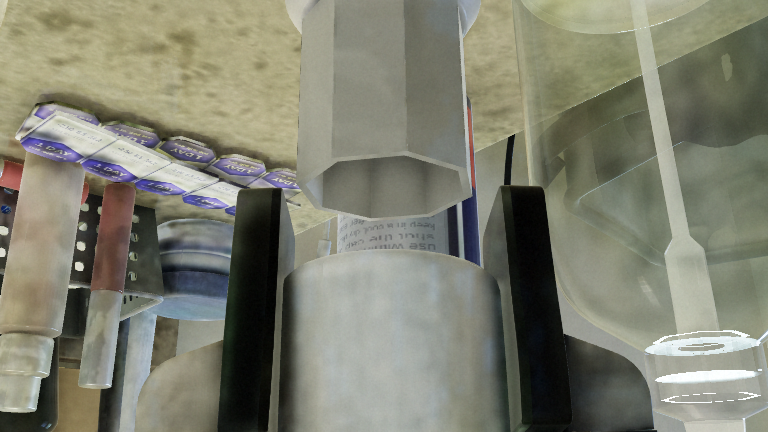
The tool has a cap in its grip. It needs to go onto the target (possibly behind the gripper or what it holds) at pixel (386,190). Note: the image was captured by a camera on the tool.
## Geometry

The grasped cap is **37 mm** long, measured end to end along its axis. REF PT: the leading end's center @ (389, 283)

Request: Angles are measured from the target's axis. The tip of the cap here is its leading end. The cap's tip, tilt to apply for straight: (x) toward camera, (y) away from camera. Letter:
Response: x

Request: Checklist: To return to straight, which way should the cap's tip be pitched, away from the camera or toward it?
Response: The tip should be pitched 4° toward the camera.

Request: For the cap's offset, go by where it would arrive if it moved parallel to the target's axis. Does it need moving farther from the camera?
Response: No.

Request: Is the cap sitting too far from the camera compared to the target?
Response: Yes

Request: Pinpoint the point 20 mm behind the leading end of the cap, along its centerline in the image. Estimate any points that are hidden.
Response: (390, 409)

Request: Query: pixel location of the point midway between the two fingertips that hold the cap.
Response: (388, 209)

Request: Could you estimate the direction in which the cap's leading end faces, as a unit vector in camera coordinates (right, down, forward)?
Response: [0.00, -0.91, 0.42]

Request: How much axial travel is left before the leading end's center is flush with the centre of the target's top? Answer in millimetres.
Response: 15.7 mm

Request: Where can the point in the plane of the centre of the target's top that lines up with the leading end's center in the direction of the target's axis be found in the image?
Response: (388, 195)

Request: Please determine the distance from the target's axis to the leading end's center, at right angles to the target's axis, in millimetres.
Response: 2.2 mm
